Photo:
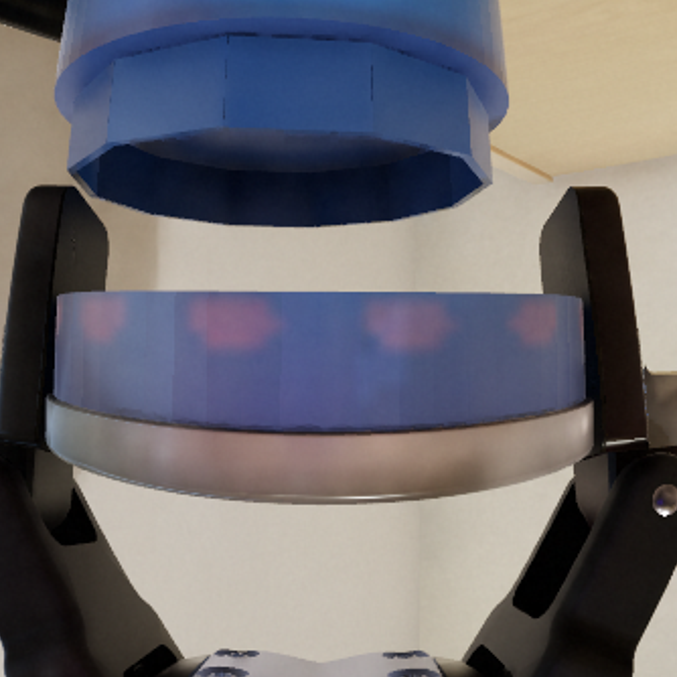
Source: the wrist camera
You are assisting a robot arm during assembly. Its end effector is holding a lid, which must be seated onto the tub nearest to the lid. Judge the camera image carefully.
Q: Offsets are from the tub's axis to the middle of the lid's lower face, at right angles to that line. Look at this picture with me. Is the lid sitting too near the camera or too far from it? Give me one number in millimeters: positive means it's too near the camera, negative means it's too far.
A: +7.5 mm
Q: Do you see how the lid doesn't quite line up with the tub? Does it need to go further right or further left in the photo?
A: It needs to go further left.
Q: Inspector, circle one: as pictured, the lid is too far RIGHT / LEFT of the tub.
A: Right
